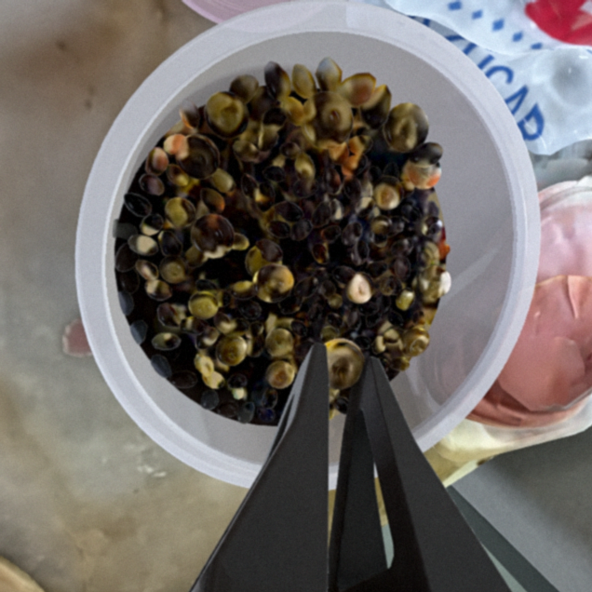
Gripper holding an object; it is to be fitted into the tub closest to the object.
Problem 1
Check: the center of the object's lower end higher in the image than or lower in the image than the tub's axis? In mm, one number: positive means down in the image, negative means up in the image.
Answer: 10.9

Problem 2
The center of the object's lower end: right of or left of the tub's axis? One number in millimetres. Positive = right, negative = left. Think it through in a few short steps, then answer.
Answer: Leading end at x=335, y=360, tub at x=345, y=280
Gap along the axis ≈ 61.4 mm
Pushed straight in, it lands at x=284, y=312
Its miss has a component of 61.4 px left
Scale that way ≈ 2.38 px/mm
Offset = 61.4 / 2.38 = 25.8 mm
=> -25.8
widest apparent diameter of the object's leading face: 49 px
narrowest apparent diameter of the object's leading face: 42 px
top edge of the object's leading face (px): x=335, y=336
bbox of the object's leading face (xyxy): [312, 337, 358, 382]
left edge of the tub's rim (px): x=102, y=299
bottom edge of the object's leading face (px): x=335, y=382
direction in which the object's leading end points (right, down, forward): [-0.35, -0.36, 0.87]
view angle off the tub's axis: 23 degrees
